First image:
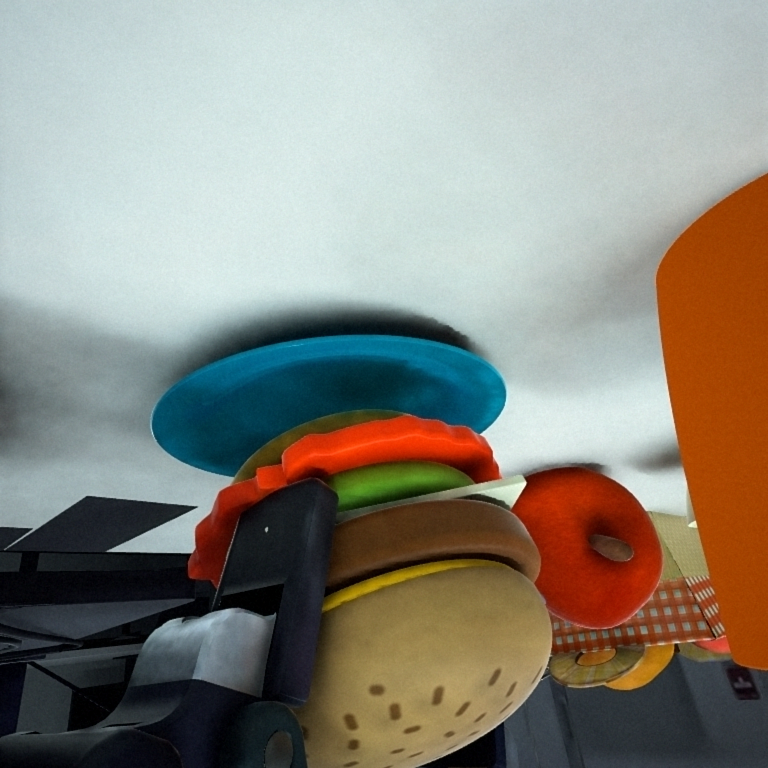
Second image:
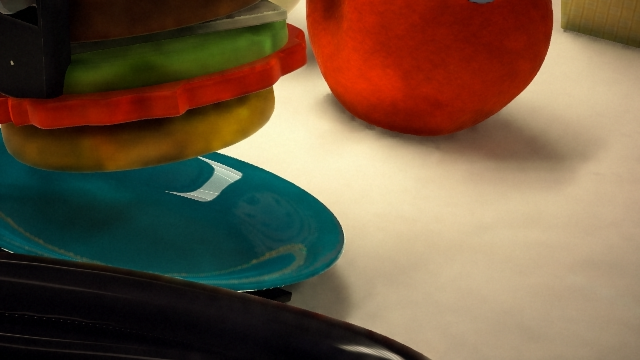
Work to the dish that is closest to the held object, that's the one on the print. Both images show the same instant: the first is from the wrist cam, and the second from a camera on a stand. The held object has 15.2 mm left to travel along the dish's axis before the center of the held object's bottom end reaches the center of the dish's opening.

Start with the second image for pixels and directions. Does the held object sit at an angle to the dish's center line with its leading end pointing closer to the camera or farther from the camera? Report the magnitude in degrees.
1° closer
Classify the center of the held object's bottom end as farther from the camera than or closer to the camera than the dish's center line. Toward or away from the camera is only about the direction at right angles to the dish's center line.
closer
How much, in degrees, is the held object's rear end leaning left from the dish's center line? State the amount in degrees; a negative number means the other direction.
19
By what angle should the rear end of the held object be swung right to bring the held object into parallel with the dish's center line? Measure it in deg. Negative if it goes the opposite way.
19
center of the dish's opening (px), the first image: (337, 430)
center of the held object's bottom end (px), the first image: (340, 479)
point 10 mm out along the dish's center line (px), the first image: (340, 462)
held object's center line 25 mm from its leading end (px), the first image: (363, 563)
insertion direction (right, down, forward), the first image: [-0.13, -0.88, 0.45]
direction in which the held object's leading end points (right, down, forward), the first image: [-0.28, -0.69, 0.67]
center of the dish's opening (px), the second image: (136, 198)
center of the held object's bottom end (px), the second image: (142, 136)
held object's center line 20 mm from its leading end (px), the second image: (129, 51)
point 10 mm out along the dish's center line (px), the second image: (143, 157)
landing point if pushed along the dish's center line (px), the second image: (131, 198)
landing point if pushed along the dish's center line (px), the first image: (335, 428)
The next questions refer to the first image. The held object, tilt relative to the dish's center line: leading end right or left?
left
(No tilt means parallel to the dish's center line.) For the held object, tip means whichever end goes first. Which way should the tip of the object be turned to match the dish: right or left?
Right
